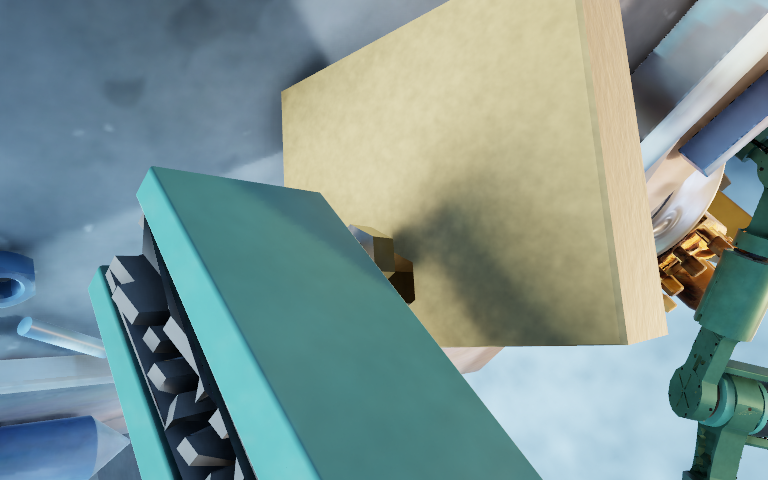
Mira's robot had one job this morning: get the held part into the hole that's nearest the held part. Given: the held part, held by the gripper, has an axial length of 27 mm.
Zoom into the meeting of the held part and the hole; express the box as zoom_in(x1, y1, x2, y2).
zoom_in(300, 190, 480, 370)
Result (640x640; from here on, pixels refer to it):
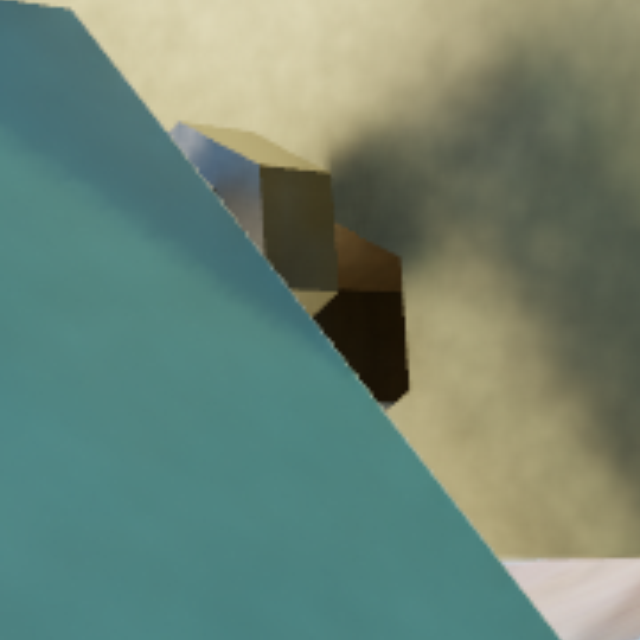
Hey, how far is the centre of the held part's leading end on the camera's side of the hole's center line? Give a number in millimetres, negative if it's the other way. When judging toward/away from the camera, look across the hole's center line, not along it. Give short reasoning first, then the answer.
Leading end at (258, 245), hole at (315, 334)
Gap along the axis ≈ 7.1 mm
Pushed straight in, it lands at (350, 251)
Its miss has a component of 31.7 px nearer to the camera
Scale that way ≈ 14.84 px/mm
Offset = 31.7 / 14.84 = 2.1 mm
So: 2.1
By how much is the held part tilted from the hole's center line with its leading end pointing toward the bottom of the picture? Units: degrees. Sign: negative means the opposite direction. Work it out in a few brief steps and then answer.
Leading end at (258, 245)
10 mm back along its center line: (105, 234)
If it were straight, that would be at (105, 233)
The difference has a component of 1.0 px toward the bottom of the picture
At about 22.64 px/mm, that's 1.0 / 22.64 = 0.0 mm
Its back end leans asin(0.0 / 10) = 0° that way
So: 0
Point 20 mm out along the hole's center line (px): (17, 329)
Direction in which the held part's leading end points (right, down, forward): [0.66, 0.07, 0.75]
